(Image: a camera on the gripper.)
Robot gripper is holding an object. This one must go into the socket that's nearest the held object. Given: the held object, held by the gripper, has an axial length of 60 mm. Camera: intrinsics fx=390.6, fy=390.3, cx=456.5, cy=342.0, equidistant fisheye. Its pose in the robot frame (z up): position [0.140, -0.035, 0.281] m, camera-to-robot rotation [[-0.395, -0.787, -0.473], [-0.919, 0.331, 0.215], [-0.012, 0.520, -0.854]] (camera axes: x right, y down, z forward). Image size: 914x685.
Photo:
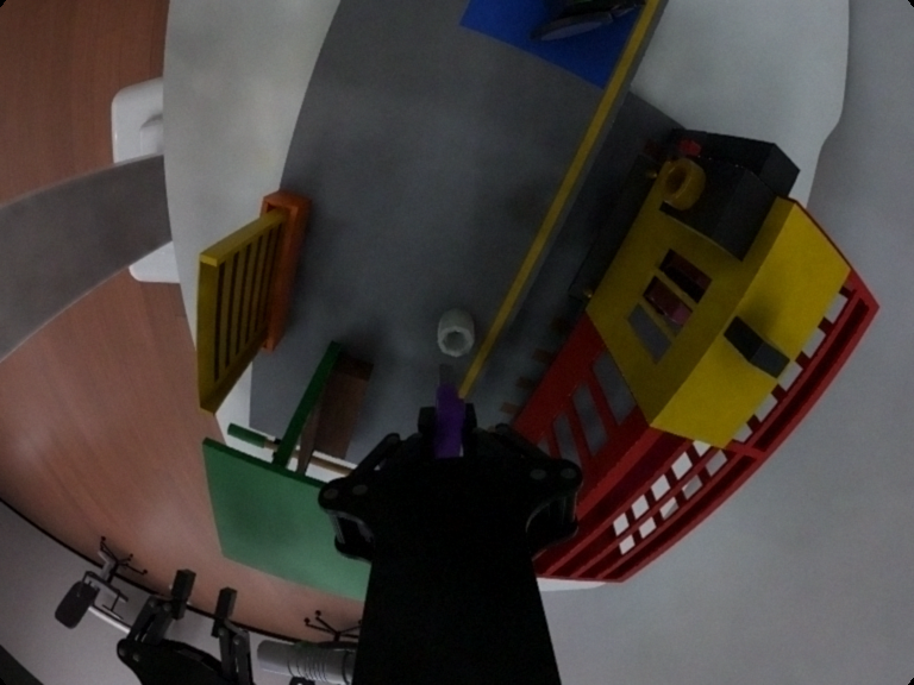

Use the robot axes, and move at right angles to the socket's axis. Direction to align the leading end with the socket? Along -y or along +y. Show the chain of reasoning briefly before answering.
Move right ≈ 5.3 mm, along [-0.44, -0.90, 0.00]
Move farther from the camera ≈ -0.9 mm, along [-0.90, 0.44, 0.00]
y: 5.3 × -0.9 + -0.9 × 0.44 = -5.2 mm
=> -y
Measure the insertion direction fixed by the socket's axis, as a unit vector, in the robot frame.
[0.00, 0.00, -1.00]
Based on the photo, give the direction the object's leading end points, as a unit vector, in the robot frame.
[0.01, 0.06, -1.00]
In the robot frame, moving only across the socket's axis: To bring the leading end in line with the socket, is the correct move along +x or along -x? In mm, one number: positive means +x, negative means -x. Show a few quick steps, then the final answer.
Move right ≈ 5.3 mm, along [-0.44, -0.90, 0.00]
Move farther from the camera ≈ -0.9 mm, along [-0.90, 0.44, 0.00]
x: 5.3 × -0.44 + -0.9 × -0.9 = -1.5 mm
=> -1.5
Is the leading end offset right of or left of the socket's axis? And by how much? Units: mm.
left, 5.3 mm
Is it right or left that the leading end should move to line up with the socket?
right
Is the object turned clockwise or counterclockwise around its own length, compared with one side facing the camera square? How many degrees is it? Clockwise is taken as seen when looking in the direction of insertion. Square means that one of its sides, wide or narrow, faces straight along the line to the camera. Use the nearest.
clockwise, 6°
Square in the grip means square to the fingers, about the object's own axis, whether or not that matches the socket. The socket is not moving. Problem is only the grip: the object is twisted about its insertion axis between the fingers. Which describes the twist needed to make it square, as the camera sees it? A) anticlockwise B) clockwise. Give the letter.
A
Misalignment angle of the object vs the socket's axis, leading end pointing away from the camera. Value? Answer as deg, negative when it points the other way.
1
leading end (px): (445, 367)
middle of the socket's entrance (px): (455, 341)
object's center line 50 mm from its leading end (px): (448, 426)
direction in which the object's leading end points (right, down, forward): [-0.05, -0.50, 0.86]
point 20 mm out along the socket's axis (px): (455, 358)
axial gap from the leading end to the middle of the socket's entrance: 28.1 mm
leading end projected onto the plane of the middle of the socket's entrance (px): (447, 342)
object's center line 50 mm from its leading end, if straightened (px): (441, 427)
